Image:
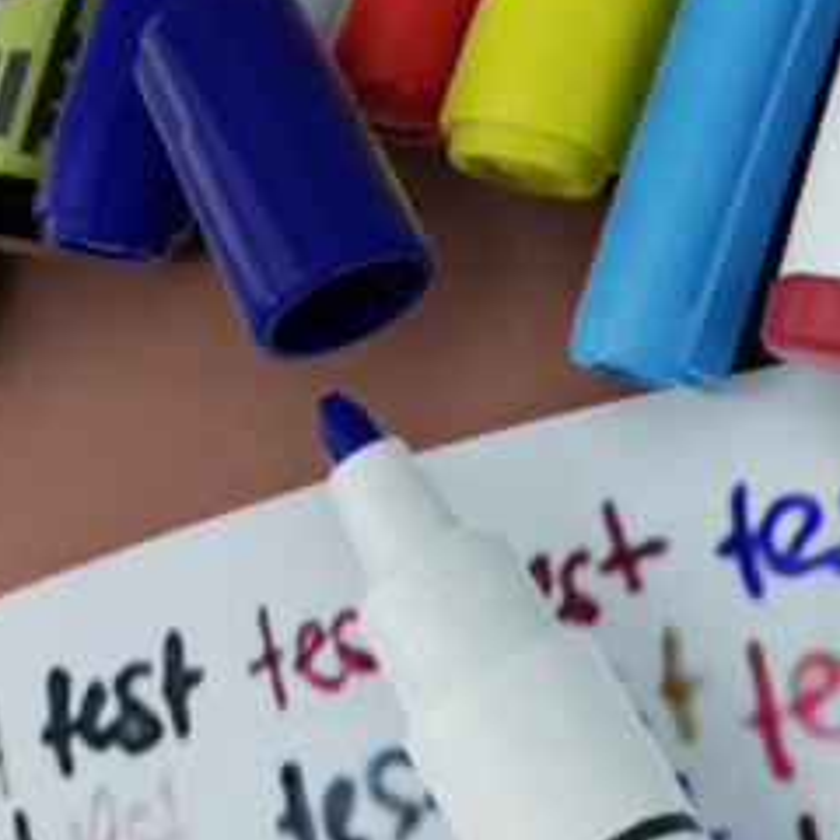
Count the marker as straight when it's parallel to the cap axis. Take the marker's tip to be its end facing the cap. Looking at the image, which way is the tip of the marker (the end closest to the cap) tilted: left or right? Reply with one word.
left
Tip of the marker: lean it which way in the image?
Right
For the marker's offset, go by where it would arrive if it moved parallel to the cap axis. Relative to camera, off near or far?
Near
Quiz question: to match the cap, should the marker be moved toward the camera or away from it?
Away from it
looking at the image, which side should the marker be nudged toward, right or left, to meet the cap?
right
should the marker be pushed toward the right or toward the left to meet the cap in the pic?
toward the right
